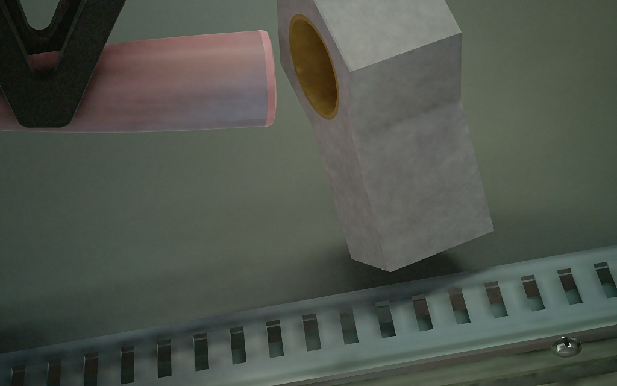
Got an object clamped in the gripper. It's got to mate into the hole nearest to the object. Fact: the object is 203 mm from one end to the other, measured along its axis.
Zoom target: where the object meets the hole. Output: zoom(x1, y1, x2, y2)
zoom(50, 0, 430, 380)
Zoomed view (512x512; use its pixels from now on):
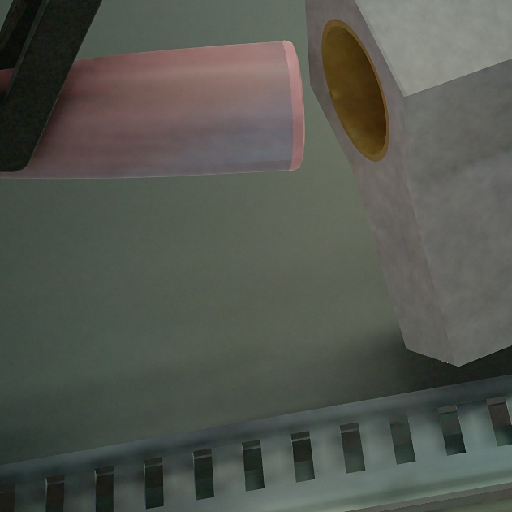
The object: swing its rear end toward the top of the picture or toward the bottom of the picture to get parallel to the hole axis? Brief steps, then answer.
Leading end at [299, 107]
50 mm back along its center line: [66, 111]
If it were straight, that would be at [87, 182]
The difference has a component of 74.6 px toward the top of the picture
At about 4.77 px/mm, that's 74.6 / 4.77 = 15.6 mm
Its rear end leans asin(15.6 / 50) = 18° that way, so its leading end points toward the bottom of the picture
So: Down
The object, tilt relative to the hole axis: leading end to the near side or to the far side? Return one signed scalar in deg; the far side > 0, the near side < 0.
-10
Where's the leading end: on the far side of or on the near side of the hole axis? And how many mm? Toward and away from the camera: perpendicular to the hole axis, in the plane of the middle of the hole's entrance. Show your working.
Leading end at [299, 107], hole at [355, 90]
Gap along the axis ≈ 13.2 mm
Pushed straight in, it lands at [353, 87]
Its miss has a component of 0.0 px to the far side
Scale that way ≈ 1.64 px/mm
Offset = 0.0 / 1.64 = 0.0 mm
So: 0.0 mm
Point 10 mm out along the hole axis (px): [314, 105]
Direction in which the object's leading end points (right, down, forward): [0.98, -0.03, 0.17]
